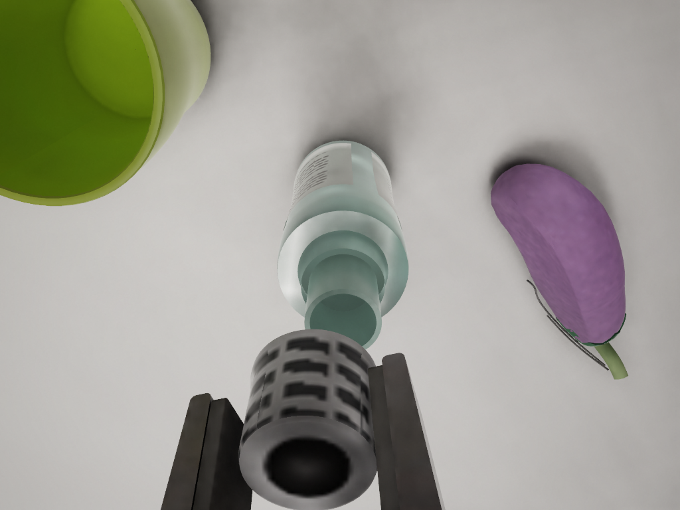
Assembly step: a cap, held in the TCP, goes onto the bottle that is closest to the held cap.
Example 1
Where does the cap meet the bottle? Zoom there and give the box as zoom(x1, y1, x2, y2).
zoom(190, 220, 460, 490)
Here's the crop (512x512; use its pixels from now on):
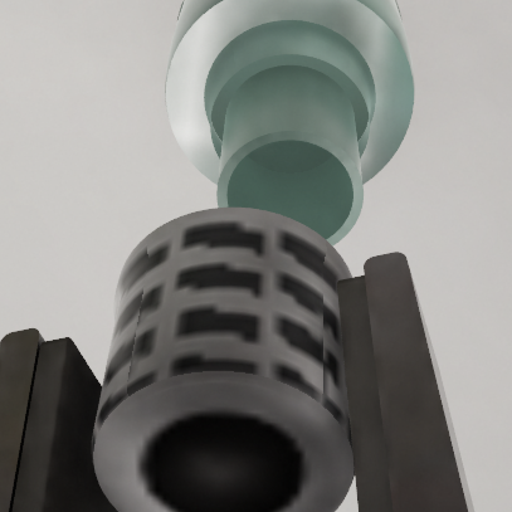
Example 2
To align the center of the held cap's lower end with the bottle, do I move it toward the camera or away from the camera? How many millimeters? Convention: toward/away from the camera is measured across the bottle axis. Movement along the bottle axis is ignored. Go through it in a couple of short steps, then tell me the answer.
Leading end at (236, 304), bottle at (290, 196)
Gap along the axis ≈ 25.7 mm
Pushed straight on, it lands at (244, 188)
Its miss has a component of 6.1 px toward the camera
Scale that way ≈ 6.37 px/mm
Offset = 6.1 / 6.37 = 1.0 mm
=> Away, 1.0 mm
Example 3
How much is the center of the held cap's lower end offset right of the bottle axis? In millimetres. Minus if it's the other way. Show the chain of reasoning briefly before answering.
Leading end at (236, 304), bottle at (290, 196)
Gap along the axis ≈ 25.7 mm
Pushed straight on, it lands at (244, 188)
Its miss has a component of 45.7 px left
Scale that way ≈ 7.37 px/mm
Offset = 45.7 / 7.37 = 6.2 mm
=> -6.2
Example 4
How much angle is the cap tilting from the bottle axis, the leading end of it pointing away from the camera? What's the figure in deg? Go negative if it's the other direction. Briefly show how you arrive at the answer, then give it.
If it were straight, the cap would be seen about 37° from end-on
It's seen about 42° from end-on
Its back end leans 42 - 37 = 5° away from the camera, so its leading end points toward the camera
=> -5
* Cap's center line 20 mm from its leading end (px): (225, 444)
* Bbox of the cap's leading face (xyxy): [116, 207, 357, 391]
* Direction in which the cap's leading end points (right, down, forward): [0.02, -0.49, 0.87]
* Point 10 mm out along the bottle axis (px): (290, 236)
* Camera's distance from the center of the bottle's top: 14.7 cm
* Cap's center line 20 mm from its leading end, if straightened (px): (228, 430)
